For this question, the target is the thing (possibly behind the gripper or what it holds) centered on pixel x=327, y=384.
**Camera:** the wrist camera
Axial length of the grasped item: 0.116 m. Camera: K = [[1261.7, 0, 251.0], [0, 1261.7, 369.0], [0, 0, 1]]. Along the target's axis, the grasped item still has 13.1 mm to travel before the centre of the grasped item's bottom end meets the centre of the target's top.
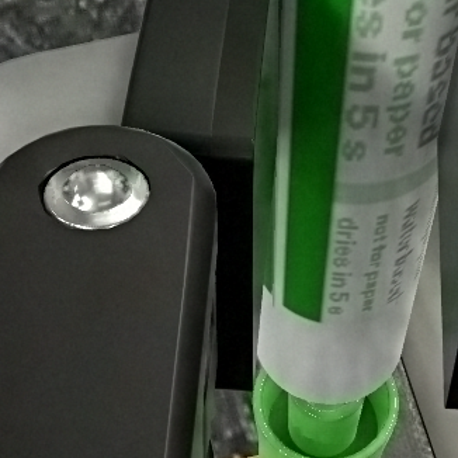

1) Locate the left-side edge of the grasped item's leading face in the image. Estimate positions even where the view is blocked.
[255, 331]
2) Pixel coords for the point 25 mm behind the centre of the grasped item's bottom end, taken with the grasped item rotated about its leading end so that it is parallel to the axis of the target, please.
[340, 229]
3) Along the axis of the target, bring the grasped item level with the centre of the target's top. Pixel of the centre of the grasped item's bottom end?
[323, 385]
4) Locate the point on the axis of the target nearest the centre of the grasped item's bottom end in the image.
[332, 339]
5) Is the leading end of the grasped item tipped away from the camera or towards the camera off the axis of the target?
Towards
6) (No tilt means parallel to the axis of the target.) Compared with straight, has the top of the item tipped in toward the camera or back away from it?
It has tipped 3 degrees back away from the camera.
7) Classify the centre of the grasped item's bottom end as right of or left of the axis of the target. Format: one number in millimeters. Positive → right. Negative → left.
-0.5
